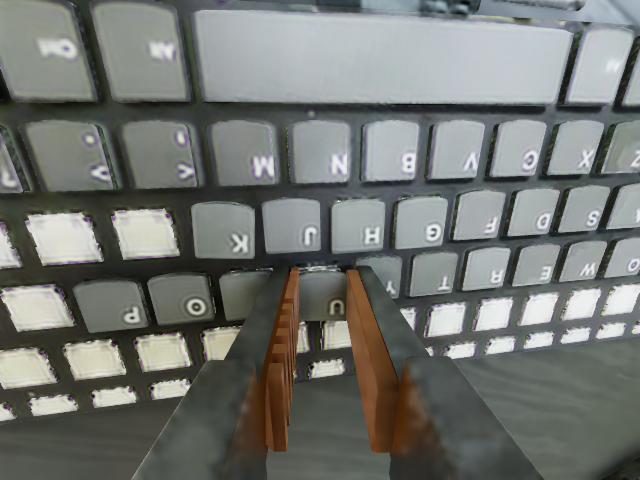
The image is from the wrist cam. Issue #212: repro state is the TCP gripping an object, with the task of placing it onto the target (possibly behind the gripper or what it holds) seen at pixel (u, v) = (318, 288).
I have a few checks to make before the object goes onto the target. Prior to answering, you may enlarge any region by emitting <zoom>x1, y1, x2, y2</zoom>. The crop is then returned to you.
<zoom>280, 230, 380, 330</zoom>
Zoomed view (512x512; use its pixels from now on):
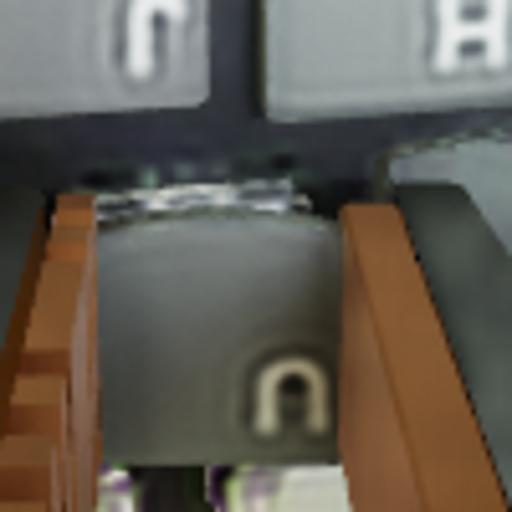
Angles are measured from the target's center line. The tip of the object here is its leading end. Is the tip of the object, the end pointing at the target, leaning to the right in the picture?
Yes
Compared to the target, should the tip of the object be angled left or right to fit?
Left.
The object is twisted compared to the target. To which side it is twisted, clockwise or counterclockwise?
Clockwise
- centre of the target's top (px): (198, 297)
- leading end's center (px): (218, 329)
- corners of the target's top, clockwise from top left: (75, 204), (312, 185), (311, 382), (87, 405)
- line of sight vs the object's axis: 30 deg
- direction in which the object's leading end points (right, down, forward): [-0.01, -0.30, 0.95]
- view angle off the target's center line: 30 deg
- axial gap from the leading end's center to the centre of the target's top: 3.7 mm
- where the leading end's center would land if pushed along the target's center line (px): (208, 297)
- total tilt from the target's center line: 7 deg
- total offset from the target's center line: 0.6 mm
